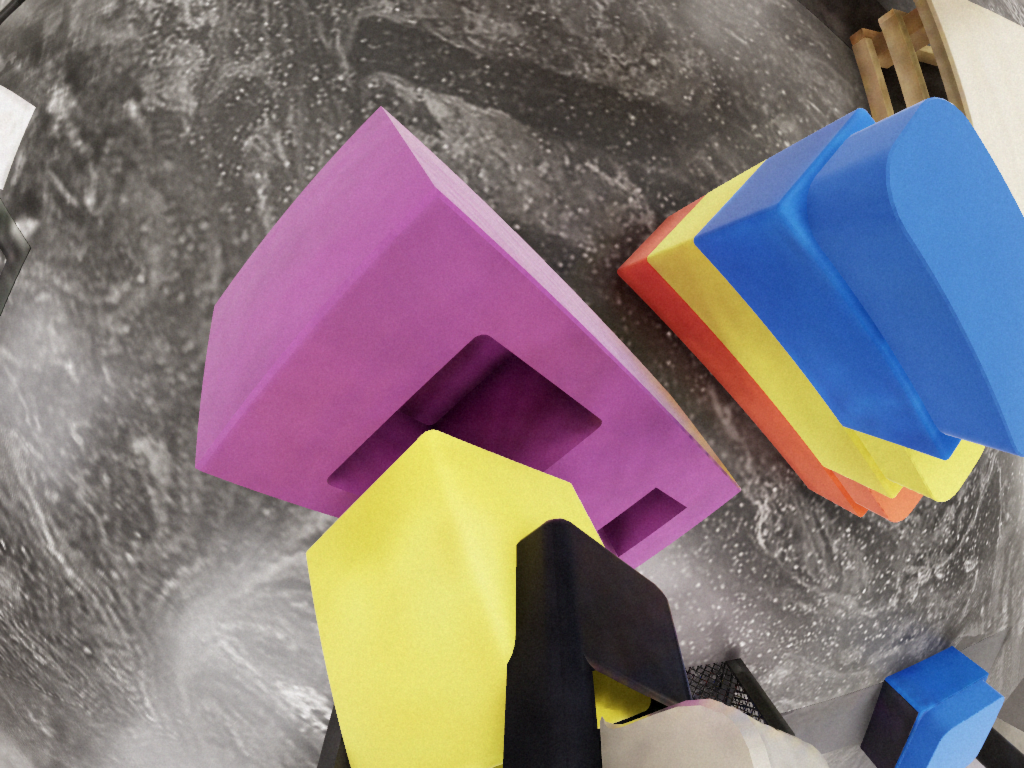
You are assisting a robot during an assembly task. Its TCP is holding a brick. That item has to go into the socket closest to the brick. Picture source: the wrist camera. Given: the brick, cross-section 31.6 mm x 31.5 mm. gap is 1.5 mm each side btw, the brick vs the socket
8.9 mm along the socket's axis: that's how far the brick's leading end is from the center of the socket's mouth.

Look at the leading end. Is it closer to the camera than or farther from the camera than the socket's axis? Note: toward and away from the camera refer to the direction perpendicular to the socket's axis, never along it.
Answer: farther

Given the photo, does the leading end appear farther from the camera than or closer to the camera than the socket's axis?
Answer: farther

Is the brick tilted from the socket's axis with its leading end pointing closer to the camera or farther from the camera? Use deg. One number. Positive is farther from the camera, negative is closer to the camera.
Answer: -0.2

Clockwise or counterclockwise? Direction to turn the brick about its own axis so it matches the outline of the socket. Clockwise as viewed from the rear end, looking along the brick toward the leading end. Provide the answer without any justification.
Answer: clockwise
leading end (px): (441, 520)
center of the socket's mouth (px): (473, 452)
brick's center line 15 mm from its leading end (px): (471, 607)
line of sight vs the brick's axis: 59.6°
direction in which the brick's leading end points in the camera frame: [-0.35, -0.66, 0.66]
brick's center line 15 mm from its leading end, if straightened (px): (472, 606)
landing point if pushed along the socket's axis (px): (427, 476)
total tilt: 0.4°
